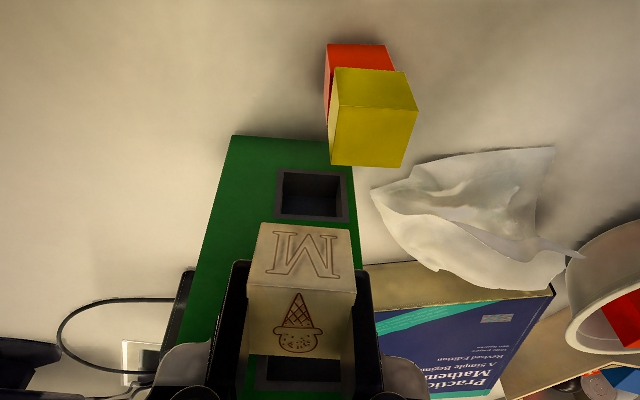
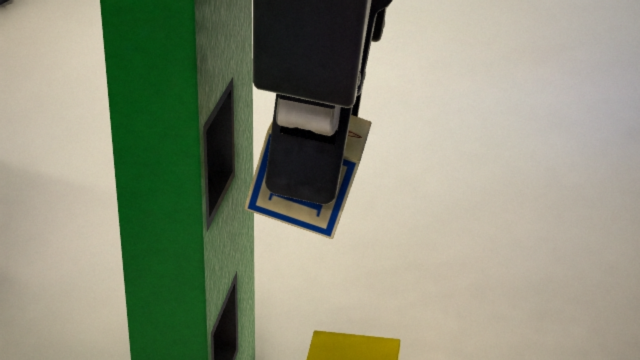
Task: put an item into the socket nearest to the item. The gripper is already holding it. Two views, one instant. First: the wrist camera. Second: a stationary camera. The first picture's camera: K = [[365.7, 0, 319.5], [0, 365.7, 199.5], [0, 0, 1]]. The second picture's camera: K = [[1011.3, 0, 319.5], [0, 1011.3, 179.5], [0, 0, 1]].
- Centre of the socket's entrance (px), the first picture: [310, 337]
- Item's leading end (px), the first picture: [296, 319]
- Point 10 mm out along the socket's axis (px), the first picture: [312, 325]
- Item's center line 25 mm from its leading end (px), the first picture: [302, 264]
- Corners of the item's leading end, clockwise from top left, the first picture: [259, 285], [338, 291], [342, 360], [245, 354]
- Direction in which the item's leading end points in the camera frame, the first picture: [-0.11, 0.85, 0.52]
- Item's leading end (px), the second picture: [265, 149]
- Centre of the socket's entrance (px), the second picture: [220, 152]
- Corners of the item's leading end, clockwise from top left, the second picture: [286, 92], [264, 167], [243, 210], [267, 129]
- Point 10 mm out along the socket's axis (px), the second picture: [251, 155]
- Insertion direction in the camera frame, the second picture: [-0.99, -0.10, 0.13]
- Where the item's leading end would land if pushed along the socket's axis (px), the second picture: [224, 145]
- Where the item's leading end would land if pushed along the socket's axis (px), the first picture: [294, 336]

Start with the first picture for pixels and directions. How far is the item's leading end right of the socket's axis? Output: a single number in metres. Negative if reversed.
-0.006

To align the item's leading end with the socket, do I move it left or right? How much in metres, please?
Right, 0.006 m

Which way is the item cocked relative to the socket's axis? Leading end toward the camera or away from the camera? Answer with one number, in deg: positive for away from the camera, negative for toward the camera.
-14

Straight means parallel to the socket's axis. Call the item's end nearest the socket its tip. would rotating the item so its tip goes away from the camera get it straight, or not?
yes

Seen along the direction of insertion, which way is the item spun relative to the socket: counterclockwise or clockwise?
It's spun clockwise.

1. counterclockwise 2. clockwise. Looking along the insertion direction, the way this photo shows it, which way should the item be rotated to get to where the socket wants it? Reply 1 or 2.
1
